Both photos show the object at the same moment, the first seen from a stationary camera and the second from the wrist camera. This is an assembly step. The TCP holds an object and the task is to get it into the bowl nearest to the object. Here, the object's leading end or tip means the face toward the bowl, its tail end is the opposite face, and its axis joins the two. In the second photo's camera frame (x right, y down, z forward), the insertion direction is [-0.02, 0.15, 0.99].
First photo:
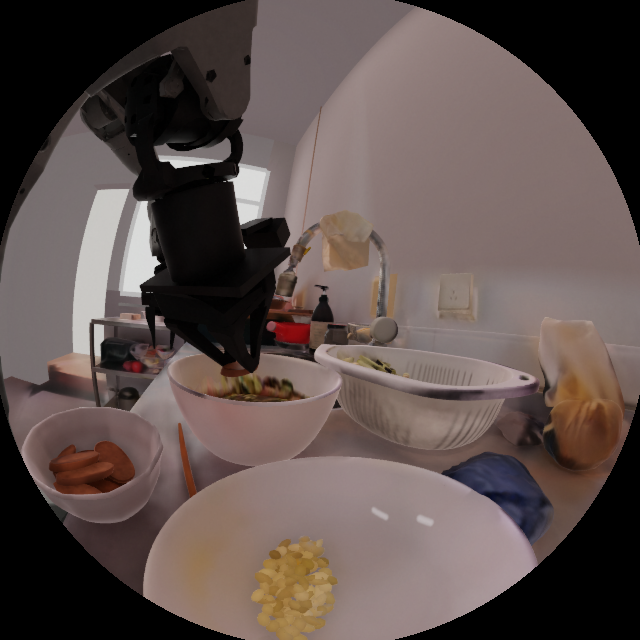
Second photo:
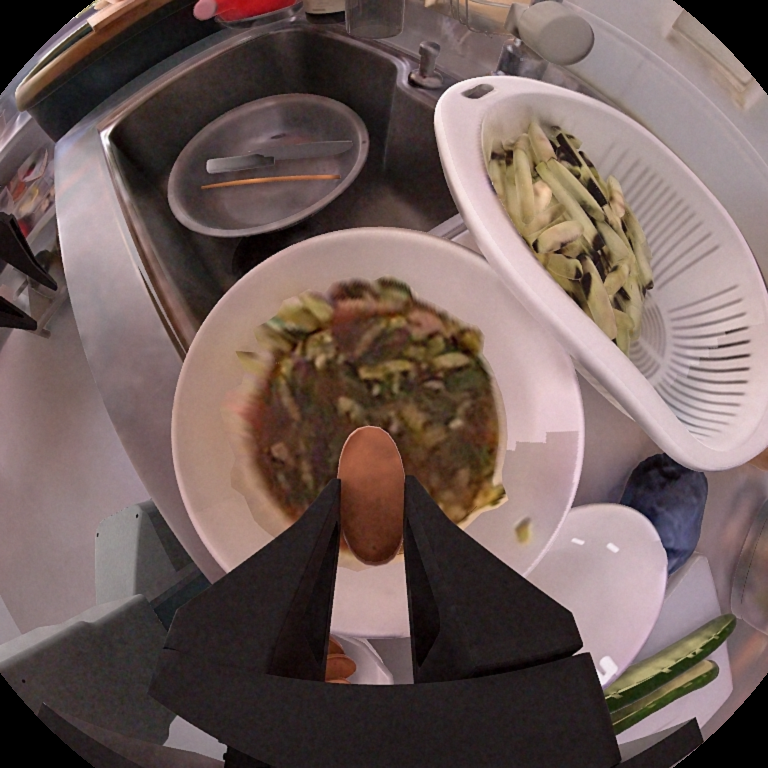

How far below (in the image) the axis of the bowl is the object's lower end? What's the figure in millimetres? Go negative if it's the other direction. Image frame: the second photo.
24.8
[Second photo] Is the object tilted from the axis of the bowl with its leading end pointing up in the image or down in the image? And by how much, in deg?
1 degree down
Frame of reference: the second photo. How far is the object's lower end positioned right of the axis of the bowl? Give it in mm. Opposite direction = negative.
-2.0
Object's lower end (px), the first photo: (240, 370)
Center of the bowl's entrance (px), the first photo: (254, 369)
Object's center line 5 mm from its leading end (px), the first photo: (240, 365)
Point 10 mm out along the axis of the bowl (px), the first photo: (255, 360)
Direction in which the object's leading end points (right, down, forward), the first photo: [-0.09, 1.00, 0.00]
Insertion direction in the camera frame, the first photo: [-0.09, 1.00, 0.02]
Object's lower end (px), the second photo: (372, 501)
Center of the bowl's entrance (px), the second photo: (378, 433)
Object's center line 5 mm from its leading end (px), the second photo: (372, 503)
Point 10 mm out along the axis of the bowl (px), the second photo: (378, 433)
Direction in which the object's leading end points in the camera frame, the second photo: [-0.02, 0.16, 0.99]
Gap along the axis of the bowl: 3.1 mm
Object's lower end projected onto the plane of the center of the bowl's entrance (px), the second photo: (372, 499)
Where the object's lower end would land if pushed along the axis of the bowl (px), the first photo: (239, 374)
